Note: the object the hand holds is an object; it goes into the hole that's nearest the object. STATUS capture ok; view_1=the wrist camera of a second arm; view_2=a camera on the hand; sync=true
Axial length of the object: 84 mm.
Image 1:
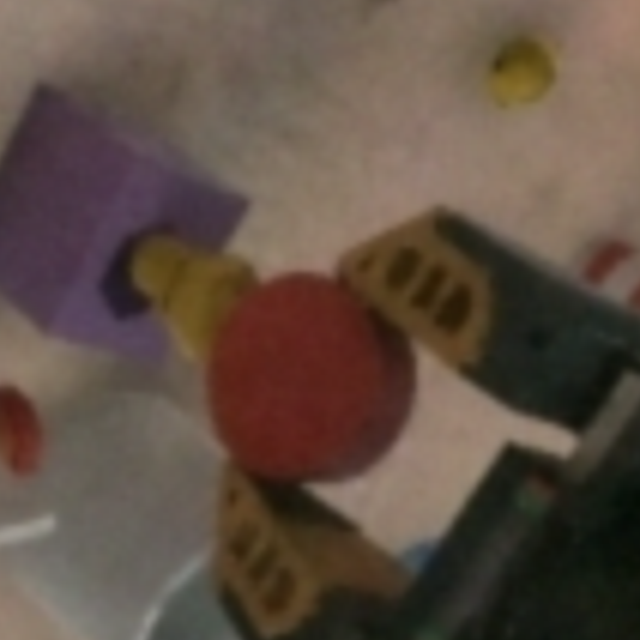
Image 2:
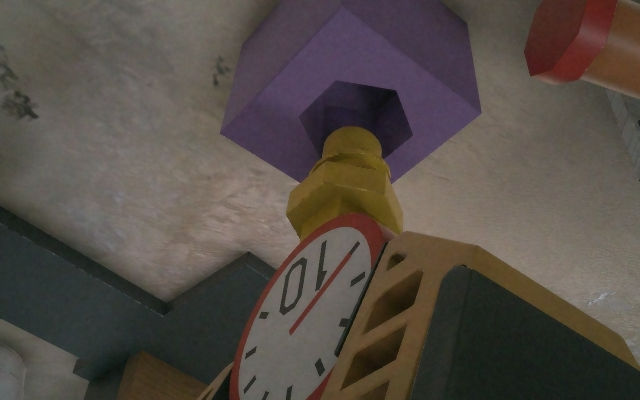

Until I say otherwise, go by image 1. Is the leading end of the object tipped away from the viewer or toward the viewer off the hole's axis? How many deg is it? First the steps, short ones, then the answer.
If it were straight, the object would be seen about 50° from end-on
It's seen about 52° from end-on
Its back end leans 52 - 50 = 2° away from the viewer, so its leading end points toward the viewer
So: 2 deg toward
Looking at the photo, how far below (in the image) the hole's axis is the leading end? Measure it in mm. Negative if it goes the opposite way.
-3.5
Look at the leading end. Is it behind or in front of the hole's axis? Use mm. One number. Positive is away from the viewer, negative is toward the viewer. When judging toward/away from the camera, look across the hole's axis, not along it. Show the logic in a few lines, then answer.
Image 1: leading end at [150, 258], hole at [144, 271]
Image 2: leading end at [353, 145], hole at [356, 125]
Let g be the gap along the axis, d the offset away from image 1's camera, and s the offset downward in image 1
s ≈ -3.5 mm
In image 1 it looks -0.7 mm out along the axis: 0.76 g + 0.64 d = -0.7
In image 2 it looks 5.1 mm out along the axis: 0.63 g - 0.61 d - 0.47 s = 5.1
Solving: g = 2.1 mm, d = -3.5 mm
So: -3.5
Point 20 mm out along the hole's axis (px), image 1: [192, 310]
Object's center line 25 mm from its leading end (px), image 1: [215, 307]
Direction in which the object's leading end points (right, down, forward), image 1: [-0.64, -0.61, 0.47]
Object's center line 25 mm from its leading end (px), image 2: [345, 213]
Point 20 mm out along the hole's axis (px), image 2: [354, 179]
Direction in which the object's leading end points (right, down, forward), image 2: [0.10, -0.69, 0.72]
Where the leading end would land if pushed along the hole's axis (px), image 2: [353, 140]
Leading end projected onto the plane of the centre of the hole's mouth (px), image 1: [145, 254]
